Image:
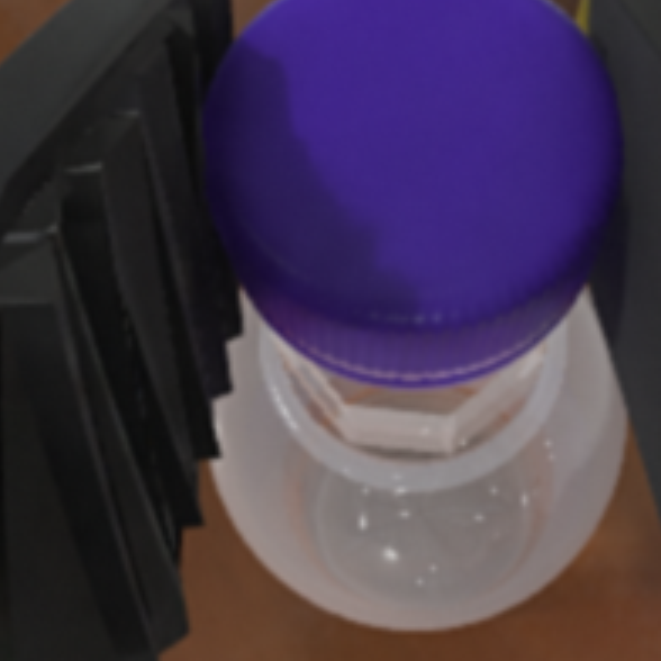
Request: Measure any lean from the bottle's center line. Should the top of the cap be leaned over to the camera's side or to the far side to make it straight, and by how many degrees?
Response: To the camera's side, 3 degrees.
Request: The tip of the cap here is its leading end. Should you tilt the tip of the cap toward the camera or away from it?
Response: away
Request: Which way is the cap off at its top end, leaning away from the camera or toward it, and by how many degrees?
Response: Away from the camera, 3°
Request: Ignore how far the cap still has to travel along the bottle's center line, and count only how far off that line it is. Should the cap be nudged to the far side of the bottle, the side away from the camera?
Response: No
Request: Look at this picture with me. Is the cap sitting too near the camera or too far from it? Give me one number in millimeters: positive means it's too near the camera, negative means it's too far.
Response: -5 mm
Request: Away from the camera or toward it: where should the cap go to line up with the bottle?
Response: Toward it
